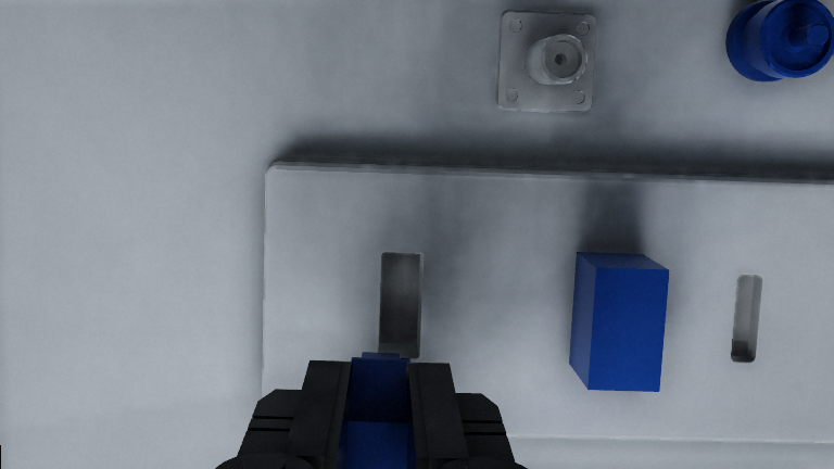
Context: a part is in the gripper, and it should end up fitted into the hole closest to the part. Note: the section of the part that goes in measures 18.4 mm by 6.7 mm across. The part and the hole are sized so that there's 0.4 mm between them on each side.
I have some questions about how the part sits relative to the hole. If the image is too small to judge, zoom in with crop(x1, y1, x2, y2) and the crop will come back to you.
crop(200, 79, 590, 469)
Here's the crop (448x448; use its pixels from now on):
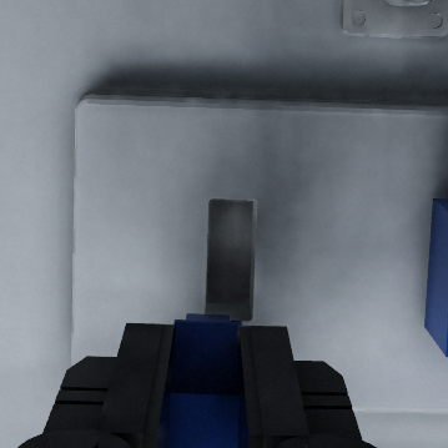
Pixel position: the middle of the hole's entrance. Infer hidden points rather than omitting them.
[230, 260]
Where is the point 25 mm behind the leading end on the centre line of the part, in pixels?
[203, 428]
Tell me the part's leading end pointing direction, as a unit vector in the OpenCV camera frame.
[-0.03, -0.12, 0.99]
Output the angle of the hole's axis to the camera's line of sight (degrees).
13°
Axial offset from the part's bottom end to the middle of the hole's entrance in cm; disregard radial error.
Unclear when looking along the axis: roughly 0.00 to 1.80 cm. A look from the side would settle it.
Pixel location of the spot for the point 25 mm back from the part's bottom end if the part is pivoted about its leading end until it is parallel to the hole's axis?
[206, 433]
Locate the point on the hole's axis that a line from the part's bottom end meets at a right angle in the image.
[231, 271]
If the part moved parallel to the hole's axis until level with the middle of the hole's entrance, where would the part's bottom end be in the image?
[205, 358]
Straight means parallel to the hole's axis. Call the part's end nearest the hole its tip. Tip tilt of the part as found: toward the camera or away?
As found, the tip is tilted 2° away from the camera.
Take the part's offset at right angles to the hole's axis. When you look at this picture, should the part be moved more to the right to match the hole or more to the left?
right
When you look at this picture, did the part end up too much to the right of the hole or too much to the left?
left
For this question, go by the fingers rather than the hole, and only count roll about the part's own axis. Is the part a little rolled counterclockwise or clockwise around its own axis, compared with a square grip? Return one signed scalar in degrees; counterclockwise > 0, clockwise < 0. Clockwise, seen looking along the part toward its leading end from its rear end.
-1
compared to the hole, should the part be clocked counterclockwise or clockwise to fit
counterclockwise
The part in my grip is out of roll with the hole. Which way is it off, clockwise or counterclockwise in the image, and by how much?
Clockwise, by 2°.
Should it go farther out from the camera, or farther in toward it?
Farther in toward the camera, 15.6 mm.
